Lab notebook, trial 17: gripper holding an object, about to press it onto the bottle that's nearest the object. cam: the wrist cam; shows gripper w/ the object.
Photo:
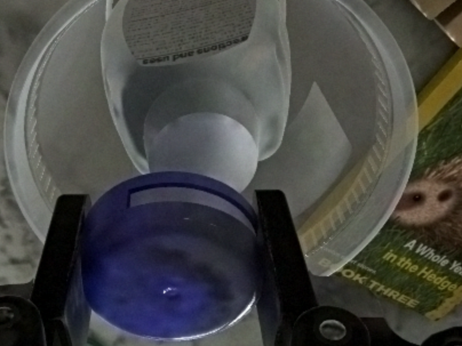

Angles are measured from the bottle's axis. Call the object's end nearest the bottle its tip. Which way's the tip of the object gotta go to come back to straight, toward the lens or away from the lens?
Away
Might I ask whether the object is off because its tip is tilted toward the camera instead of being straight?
Yes
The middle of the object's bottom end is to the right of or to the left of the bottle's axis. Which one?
Left
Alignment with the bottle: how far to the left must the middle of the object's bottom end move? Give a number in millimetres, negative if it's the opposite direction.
-8.2
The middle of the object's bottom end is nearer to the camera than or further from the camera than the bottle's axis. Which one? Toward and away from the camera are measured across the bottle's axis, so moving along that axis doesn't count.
Nearer
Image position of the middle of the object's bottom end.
[172, 240]
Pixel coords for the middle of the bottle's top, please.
[202, 162]
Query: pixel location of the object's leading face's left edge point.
[84, 243]
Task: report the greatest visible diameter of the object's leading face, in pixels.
177 px
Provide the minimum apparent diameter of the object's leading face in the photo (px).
126 px
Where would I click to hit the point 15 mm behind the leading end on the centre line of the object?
[171, 291]
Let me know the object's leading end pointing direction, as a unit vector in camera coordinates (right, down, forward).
[0.00, -0.71, 0.70]
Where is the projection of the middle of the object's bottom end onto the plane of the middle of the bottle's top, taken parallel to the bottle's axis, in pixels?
[172, 159]
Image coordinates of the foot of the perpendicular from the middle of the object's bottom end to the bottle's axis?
[208, 243]
